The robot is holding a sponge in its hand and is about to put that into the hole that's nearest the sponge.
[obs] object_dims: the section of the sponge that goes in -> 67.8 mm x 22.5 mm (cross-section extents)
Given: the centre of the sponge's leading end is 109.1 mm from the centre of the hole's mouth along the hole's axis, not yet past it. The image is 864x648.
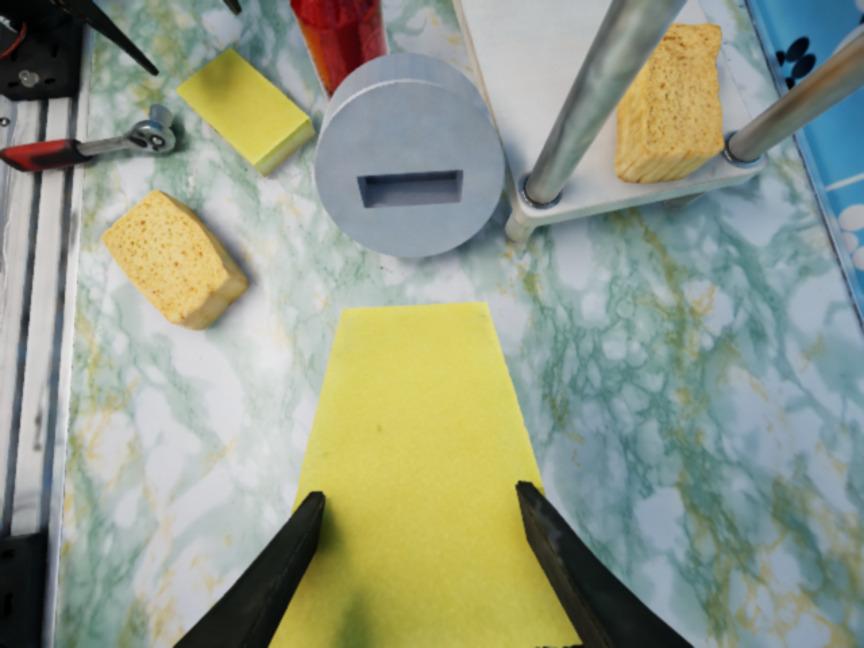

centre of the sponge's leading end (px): [416, 320]
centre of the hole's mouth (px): [411, 189]
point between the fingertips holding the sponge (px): [421, 497]
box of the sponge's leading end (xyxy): [342, 300, 487, 340]
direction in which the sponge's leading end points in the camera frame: [-0.06, -0.68, 0.73]
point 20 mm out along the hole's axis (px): [412, 208]
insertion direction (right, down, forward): [-0.06, -0.82, 0.57]
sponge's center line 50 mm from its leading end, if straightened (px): [420, 423]
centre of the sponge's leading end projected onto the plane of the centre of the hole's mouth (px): [410, 189]

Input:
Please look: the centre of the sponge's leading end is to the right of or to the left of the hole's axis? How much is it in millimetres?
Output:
left, 1 mm

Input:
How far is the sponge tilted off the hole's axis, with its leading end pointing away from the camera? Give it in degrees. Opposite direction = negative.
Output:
+13

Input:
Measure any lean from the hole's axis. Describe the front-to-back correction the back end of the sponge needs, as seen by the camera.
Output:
Leaning away from the camera

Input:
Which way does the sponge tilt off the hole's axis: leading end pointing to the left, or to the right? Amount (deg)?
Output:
0°
